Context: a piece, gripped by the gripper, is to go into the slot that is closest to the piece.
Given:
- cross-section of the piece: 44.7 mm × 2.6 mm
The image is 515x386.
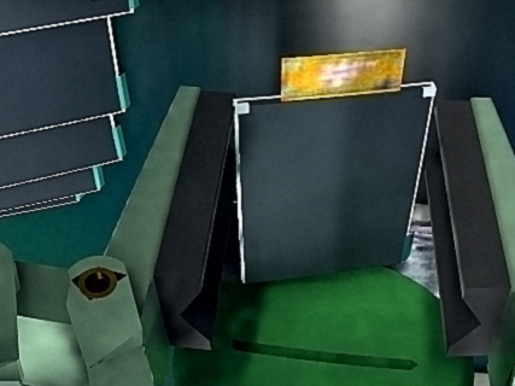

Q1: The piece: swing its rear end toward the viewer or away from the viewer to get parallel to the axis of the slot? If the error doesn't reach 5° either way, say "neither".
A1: Away
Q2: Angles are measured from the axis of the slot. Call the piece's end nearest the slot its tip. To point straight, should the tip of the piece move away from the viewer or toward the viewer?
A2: toward
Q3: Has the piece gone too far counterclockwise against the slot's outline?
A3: Yes
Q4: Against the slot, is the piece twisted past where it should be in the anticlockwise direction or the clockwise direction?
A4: anticlockwise
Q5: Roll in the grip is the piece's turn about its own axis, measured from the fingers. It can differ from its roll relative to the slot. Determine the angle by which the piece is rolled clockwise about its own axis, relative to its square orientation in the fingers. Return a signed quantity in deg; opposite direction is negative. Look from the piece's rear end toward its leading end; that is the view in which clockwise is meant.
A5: -13
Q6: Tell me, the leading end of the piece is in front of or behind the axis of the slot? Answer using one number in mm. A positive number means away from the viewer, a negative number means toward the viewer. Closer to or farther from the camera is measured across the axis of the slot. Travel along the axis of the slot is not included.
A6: +23.6
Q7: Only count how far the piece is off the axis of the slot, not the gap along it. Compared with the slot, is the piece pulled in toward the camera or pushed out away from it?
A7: Pushed out
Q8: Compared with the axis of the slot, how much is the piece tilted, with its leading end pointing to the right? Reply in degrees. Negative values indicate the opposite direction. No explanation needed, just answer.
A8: 0
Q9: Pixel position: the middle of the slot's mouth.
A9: (324, 356)
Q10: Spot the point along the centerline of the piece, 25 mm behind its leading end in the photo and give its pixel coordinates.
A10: (331, 209)
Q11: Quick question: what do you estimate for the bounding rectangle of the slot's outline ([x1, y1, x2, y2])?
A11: [231, 340, 418, 369]
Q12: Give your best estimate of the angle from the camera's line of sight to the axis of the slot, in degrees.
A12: 37
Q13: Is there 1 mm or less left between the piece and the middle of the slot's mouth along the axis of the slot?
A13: No
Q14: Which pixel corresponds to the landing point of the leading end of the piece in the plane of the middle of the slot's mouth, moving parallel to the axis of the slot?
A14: (326, 288)
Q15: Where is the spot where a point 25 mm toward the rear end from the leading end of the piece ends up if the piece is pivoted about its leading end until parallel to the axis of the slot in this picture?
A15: (331, 201)
